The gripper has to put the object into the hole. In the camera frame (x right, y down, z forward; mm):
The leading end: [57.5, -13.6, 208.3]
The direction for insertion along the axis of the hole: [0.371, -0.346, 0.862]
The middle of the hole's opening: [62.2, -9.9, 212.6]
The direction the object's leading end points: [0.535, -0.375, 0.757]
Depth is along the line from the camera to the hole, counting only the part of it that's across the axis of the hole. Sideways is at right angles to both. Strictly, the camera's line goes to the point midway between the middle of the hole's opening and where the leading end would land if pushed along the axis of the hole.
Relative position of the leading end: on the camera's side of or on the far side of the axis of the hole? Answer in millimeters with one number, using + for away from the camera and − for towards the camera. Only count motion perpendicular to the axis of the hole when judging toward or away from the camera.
-4

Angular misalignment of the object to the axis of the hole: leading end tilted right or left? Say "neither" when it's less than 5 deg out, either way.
Right

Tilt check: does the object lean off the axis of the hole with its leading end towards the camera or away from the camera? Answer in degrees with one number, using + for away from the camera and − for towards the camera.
-7

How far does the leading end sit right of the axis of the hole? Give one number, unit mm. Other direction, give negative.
-5
